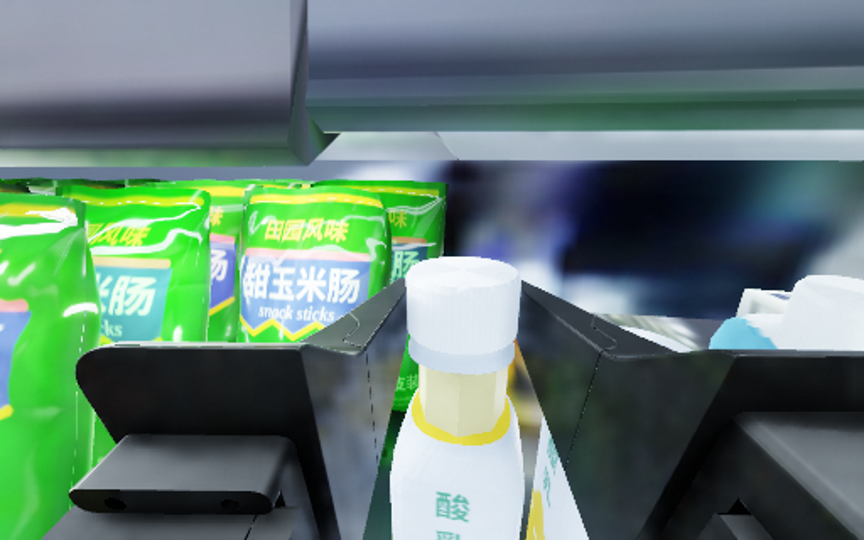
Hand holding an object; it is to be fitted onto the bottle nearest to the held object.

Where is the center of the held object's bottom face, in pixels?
(460, 342)
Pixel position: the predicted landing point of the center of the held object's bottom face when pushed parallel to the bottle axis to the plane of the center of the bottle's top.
(460, 349)
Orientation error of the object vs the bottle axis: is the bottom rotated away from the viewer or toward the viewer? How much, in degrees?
0 deg
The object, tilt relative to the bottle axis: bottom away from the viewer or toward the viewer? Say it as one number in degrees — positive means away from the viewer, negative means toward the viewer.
0
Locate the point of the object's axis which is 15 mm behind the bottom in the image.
(462, 302)
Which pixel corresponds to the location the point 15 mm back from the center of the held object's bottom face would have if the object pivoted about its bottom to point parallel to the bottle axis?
(462, 302)
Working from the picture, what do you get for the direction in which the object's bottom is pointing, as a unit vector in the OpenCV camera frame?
[0.00, 0.96, 0.28]
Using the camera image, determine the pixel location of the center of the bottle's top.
(463, 349)
